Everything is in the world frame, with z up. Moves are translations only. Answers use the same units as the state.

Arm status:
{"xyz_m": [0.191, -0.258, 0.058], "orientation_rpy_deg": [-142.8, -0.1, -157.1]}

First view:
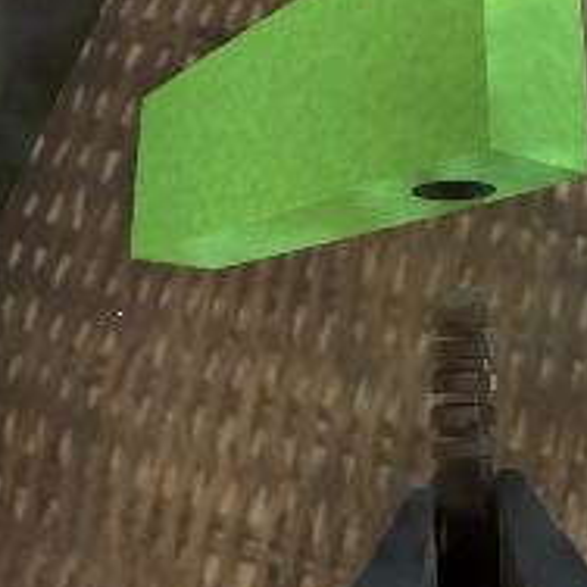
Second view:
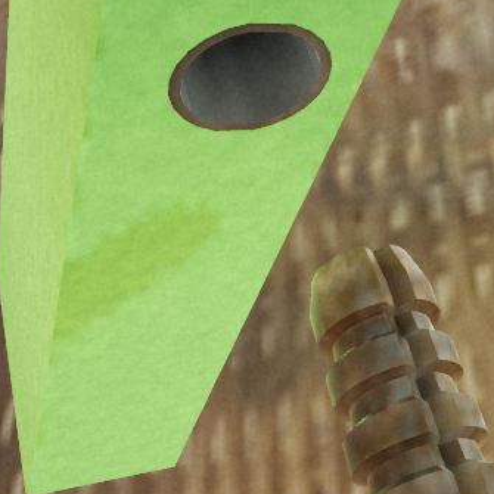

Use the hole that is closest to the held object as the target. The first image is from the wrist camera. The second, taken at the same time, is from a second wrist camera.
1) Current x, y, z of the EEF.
[0.191, -0.258, 0.058]
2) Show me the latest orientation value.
[-142.8, -0.1, -157.1]
